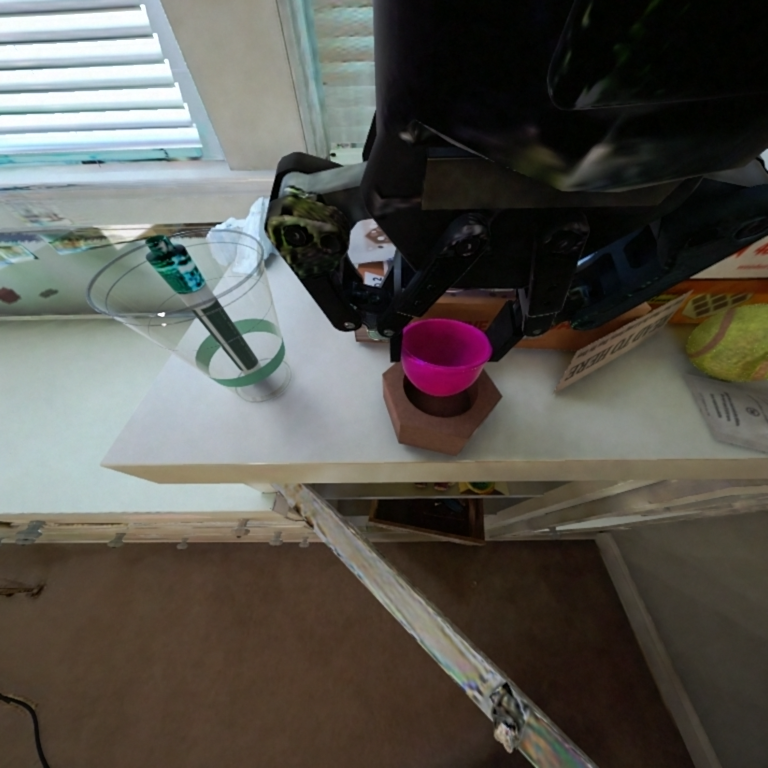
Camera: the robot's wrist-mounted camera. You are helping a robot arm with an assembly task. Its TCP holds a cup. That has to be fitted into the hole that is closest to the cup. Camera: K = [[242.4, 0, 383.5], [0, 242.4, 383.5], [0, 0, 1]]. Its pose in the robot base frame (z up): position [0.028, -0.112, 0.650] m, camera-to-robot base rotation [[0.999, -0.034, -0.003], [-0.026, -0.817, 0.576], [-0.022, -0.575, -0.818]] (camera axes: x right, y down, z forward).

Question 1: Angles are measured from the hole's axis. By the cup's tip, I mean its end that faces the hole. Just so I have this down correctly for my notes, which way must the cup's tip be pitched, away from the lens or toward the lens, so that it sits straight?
Away

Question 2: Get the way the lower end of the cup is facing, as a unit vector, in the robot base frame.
[-0.02, -0.22, -0.98]

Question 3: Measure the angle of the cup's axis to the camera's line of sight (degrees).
49

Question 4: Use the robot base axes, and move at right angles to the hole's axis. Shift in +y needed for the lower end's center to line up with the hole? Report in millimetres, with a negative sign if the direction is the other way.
-1.1

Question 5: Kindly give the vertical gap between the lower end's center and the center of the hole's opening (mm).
3.5

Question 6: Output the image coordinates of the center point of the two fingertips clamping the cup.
[440, 351]

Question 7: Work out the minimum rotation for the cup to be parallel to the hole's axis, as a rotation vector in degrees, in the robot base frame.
[12, -1, 0]

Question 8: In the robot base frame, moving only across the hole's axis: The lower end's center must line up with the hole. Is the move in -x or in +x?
+x

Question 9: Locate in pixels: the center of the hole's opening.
[440, 384]

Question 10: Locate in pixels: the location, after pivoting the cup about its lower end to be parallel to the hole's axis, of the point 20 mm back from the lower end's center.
[441, 363]

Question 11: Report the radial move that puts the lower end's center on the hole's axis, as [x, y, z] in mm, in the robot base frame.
[2.7, -1.1, 0.0]

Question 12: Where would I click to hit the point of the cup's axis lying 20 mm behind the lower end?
[441, 358]

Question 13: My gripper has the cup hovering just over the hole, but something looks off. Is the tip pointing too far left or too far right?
Too far right.

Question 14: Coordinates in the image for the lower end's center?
[437, 380]

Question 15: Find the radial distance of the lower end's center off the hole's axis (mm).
2.9
